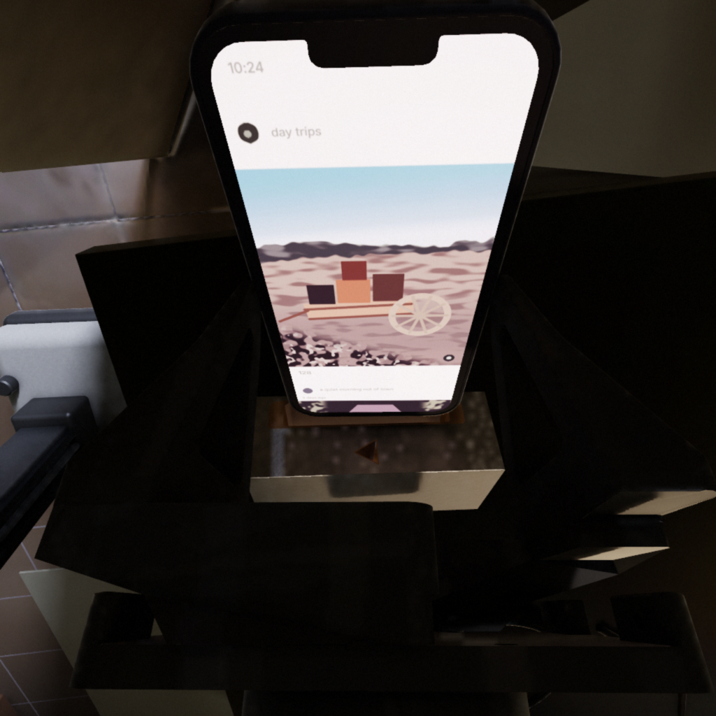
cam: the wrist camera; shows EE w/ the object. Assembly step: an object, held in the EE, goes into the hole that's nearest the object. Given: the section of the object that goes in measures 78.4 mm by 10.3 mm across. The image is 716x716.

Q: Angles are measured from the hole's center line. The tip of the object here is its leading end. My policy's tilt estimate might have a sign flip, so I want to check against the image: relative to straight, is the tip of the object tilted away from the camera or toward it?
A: The tip is tilted away from the camera.
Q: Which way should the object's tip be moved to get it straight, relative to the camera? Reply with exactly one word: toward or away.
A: toward
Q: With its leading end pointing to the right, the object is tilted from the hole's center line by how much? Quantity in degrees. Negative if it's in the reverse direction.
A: 3.6
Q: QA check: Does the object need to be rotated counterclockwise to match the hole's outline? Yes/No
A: Yes
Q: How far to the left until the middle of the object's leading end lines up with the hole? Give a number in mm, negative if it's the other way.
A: 3
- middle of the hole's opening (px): x=366, y=412
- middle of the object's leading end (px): x=374, y=408
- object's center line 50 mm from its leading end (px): x=374, y=345
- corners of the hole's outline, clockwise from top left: x=284, y=402, x=446, y=399, x=450, y=421, x=282, y=426
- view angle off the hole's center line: 30.8 degrees
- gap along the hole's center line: 4 mm
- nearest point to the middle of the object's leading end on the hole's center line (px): x=367, y=408
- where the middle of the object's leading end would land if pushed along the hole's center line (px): x=373, y=412
